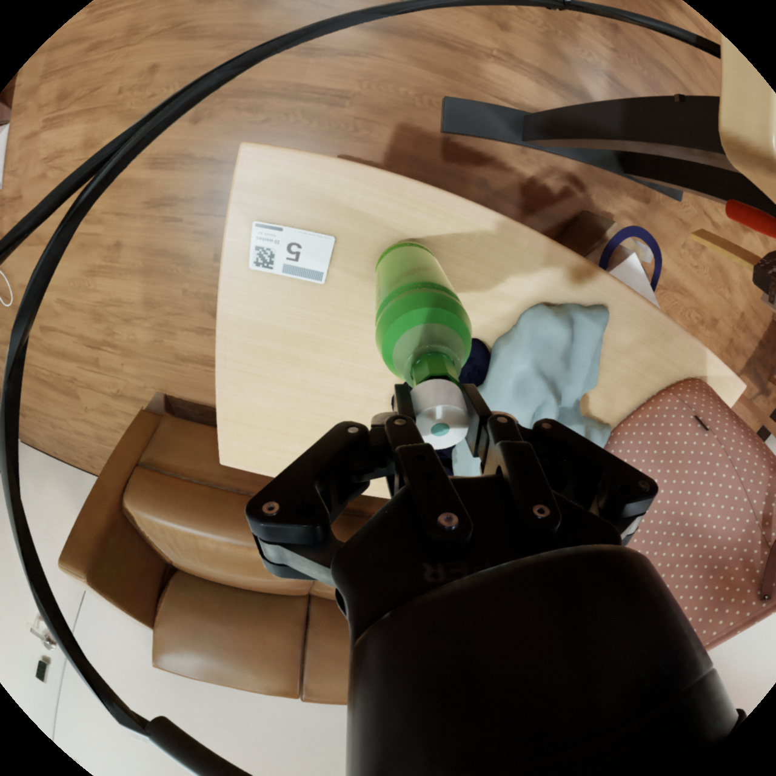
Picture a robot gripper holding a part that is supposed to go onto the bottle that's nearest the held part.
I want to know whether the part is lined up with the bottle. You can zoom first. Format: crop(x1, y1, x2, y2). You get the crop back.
crop(400, 350, 500, 450)
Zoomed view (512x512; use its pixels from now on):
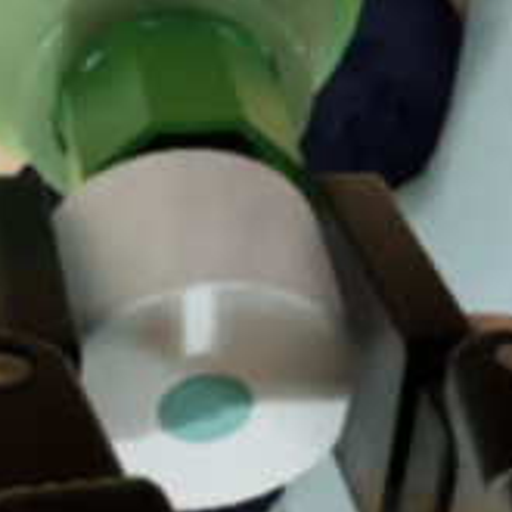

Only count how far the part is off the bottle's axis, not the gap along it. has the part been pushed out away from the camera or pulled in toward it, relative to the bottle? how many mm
pushed out away from the camera, 1.6 mm

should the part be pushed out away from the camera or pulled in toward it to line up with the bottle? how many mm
pulled in toward the camera, 1.6 mm

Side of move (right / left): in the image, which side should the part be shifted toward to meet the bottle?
Right

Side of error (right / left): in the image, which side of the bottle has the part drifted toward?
Left
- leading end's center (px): [175, 263]
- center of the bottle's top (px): [191, 211]
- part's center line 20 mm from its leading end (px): [204, 404]
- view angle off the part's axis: 42 deg
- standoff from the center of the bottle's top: 5.5 mm
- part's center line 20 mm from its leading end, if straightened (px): [204, 402]
